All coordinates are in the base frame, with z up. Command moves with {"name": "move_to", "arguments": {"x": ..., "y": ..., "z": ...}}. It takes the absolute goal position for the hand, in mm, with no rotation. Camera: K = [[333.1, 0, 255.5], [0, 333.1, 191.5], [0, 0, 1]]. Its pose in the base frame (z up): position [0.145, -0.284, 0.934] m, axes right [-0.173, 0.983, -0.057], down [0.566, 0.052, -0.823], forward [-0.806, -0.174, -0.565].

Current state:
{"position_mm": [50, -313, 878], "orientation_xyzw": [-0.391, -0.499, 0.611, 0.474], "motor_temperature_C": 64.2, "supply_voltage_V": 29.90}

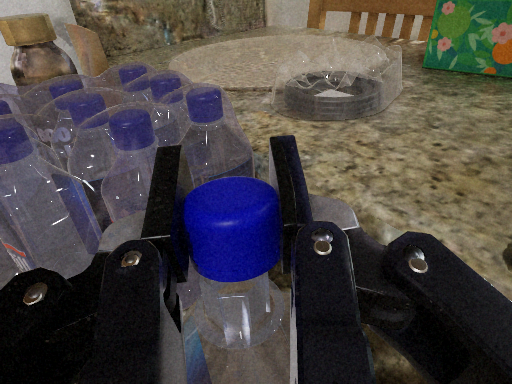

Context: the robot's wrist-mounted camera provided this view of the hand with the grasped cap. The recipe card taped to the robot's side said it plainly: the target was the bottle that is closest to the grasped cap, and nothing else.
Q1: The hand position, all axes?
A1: [50, -313, 878]
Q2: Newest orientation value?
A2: [-0.391, -0.499, 0.611, 0.474]
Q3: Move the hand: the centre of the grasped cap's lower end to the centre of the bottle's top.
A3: {"name": "move_to", "arguments": {"x": 51, "y": -315, "z": 870}}
